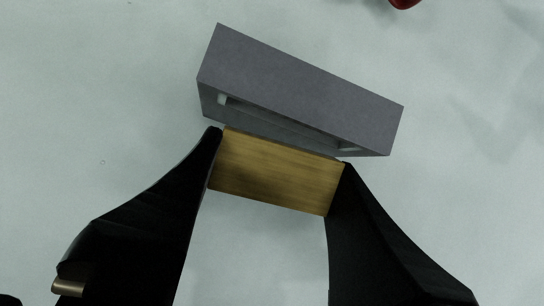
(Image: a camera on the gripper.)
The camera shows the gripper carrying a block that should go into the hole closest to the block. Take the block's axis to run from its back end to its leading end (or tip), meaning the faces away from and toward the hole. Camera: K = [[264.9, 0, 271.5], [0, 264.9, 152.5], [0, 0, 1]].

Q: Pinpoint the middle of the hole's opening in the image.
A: [289, 125]
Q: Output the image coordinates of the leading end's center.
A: [284, 144]
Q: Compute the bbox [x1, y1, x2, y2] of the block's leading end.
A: [223, 124, 346, 163]
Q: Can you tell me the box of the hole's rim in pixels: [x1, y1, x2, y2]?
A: [224, 96, 356, 148]
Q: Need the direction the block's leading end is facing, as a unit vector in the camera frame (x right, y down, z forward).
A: [0.30, -0.94, -0.15]
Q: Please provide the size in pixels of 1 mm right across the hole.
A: 2.2
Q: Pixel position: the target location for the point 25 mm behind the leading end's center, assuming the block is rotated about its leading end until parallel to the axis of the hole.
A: [267, 195]
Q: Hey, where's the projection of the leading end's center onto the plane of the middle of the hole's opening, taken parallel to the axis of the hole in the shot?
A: [290, 127]
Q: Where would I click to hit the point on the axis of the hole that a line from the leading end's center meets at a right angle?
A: [283, 143]
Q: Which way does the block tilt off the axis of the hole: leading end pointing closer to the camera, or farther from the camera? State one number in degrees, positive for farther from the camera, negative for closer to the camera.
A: -14
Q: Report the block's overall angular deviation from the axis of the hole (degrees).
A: 14°
